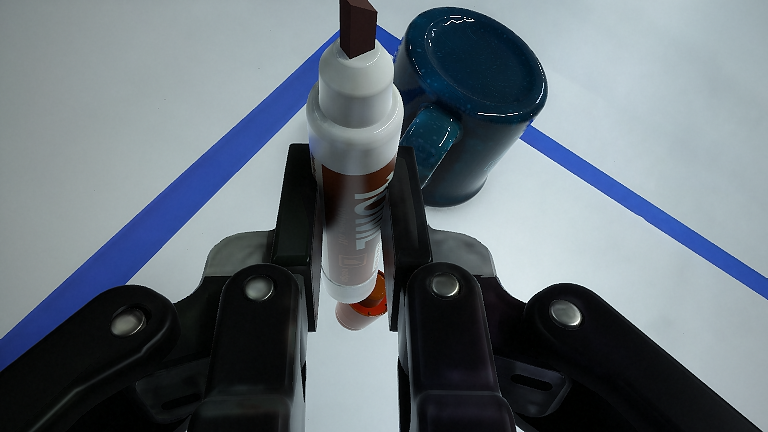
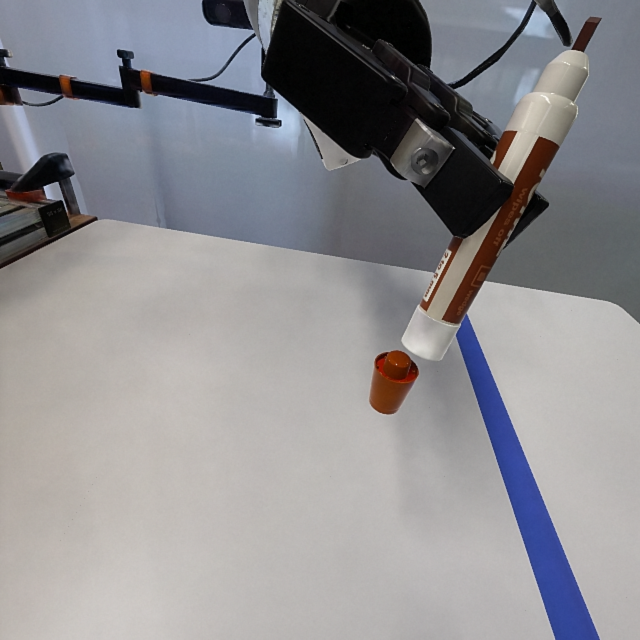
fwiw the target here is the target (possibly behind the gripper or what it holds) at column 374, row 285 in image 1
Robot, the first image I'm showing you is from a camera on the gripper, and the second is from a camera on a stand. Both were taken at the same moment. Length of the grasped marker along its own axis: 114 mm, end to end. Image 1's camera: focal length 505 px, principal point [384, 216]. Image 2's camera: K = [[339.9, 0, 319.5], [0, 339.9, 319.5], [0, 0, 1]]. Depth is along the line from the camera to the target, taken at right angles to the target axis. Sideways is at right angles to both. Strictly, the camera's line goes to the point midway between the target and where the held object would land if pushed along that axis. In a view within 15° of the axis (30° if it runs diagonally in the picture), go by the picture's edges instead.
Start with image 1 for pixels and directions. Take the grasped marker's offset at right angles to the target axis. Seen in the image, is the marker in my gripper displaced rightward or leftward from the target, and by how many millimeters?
Leftward, 9.7 mm
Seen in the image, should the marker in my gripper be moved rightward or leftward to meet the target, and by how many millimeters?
Rightward, 9.7 mm
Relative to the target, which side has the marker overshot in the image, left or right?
Left
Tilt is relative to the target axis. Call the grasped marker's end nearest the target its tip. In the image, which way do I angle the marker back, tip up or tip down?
Tip down
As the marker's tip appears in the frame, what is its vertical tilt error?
Tip tilted up
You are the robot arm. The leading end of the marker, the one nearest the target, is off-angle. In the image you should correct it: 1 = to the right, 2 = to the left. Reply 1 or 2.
2
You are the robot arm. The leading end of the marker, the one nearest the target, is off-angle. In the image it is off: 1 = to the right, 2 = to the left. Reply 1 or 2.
1
